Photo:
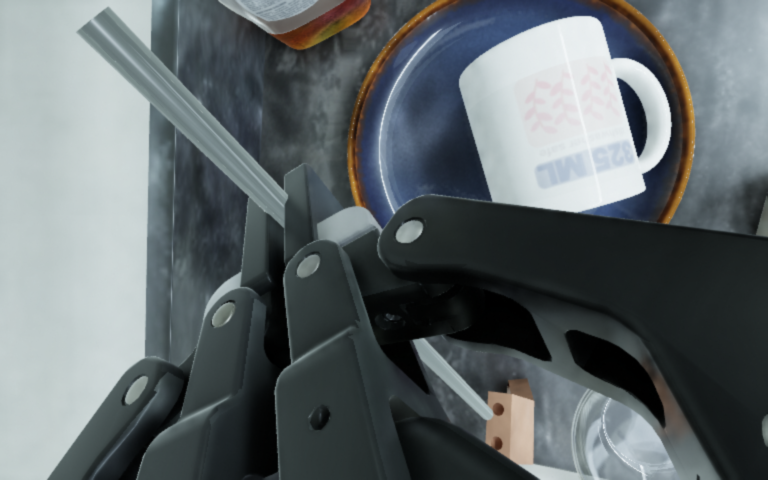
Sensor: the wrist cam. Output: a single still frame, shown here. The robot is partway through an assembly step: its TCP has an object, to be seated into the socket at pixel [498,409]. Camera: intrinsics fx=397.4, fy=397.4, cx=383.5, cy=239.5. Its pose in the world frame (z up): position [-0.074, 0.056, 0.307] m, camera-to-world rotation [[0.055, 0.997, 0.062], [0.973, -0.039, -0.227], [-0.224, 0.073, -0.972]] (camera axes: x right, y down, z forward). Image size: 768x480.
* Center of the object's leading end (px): [487, 413]
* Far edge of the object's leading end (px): [481, 412]
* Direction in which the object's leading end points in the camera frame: [0.46, 0.58, 0.68]
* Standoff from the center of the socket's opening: 27 mm
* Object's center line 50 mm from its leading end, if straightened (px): [438, 403]
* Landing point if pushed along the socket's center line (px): [507, 418]
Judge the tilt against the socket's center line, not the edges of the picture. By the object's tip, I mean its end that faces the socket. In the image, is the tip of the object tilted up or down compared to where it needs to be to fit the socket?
down
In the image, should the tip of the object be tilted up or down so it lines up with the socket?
up
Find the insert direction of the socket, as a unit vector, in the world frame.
[0.47, 0.43, -0.77]
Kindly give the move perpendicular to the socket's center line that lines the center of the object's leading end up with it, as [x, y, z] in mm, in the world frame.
[-2.8, -5.0, -4.5]
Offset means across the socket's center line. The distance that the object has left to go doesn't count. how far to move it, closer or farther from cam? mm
farther, 6 mm
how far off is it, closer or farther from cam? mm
closer, 6 mm
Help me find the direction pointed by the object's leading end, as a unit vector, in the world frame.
[0.64, 0.27, -0.72]
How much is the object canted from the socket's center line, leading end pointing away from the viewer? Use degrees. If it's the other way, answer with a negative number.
8
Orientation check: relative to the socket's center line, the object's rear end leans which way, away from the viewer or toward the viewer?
Toward
